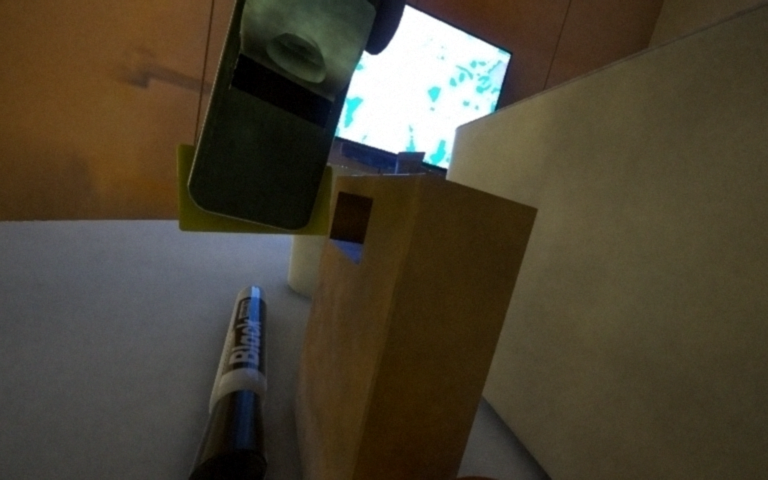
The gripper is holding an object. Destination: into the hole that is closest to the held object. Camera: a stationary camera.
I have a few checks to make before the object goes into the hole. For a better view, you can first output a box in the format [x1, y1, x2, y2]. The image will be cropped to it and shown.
[250, 120, 430, 300]
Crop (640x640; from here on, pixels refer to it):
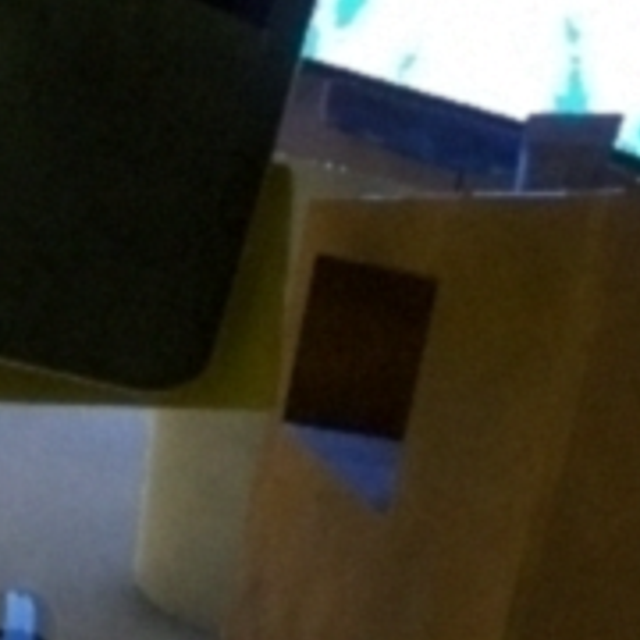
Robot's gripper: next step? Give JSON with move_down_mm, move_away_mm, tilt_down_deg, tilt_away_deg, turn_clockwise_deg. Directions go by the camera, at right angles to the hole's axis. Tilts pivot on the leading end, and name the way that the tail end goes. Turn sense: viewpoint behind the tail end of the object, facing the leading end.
{"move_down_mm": 5.5, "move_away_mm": 1.5, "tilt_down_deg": -7, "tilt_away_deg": 1, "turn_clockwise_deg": 0}
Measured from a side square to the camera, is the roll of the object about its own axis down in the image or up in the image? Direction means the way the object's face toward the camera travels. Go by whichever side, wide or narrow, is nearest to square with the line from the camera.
down
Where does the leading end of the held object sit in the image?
[239, 274]
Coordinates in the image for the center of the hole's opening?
[345, 363]
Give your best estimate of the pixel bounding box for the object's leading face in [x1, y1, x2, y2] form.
[200, 164, 298, 414]
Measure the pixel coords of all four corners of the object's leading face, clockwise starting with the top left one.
[211, 174], [298, 164], [279, 414], [200, 345]
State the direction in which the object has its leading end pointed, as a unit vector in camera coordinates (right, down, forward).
[0.90, 0.02, 0.44]
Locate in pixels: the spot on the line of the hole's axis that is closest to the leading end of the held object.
[223, 340]
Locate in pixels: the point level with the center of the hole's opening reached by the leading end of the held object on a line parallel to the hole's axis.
[362, 301]
